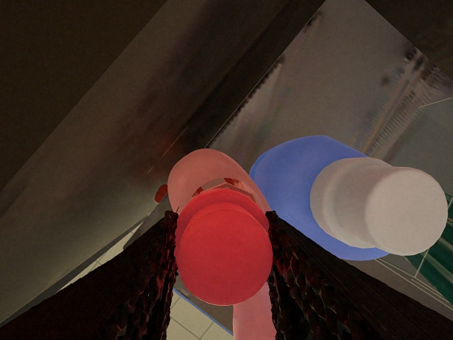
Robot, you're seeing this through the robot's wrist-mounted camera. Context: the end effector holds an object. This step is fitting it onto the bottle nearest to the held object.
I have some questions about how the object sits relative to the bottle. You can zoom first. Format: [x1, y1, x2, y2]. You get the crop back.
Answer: [160, 140, 330, 310]
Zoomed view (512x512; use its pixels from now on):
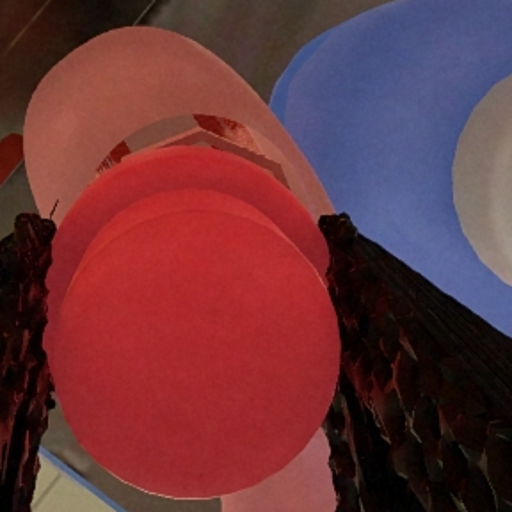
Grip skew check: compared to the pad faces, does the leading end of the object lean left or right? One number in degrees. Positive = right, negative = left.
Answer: 0
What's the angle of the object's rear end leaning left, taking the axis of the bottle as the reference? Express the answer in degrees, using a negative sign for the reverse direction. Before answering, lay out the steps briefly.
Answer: Leading end at (185, 282)
20 mm back along its center line: (194, 333)
If it were straight, that would be at (195, 335)
The difference has a component of 1.2 px left
At about 9.58 px/mm, that's 1.2 / 9.58 = 0.1 mm
Its rear end leans asin(0.1 / 20) = 0° that way
Answer: 0
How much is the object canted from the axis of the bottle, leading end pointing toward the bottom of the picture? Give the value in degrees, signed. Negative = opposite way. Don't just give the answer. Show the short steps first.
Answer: Leading end at (185, 282)
20 mm back along its center line: (194, 333)
If it were straight, that would be at (195, 335)
The difference has a component of 2.6 px toward the top of the picture
At about 9.58 px/mm, that's 2.6 / 9.58 = 0.3 mm
Its rear end leans asin(0.3 / 20) = 1° that way, so its leading end points toward the bottom of the picture
Answer: 1
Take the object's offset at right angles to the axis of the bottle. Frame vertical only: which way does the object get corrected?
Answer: Toward the top
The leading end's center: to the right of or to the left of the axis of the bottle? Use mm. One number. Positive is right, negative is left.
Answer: -2.1
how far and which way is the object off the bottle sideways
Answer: 2.1 mm left
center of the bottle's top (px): (199, 242)
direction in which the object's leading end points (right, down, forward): [-0.07, 0.01, 1.00]
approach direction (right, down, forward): [-0.07, -0.01, 1.00]
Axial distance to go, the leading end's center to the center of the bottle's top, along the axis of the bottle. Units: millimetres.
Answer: Unclear when looking along the axis: about 1 to 12 mm. A side view would help.
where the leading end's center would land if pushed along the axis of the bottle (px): (184, 276)
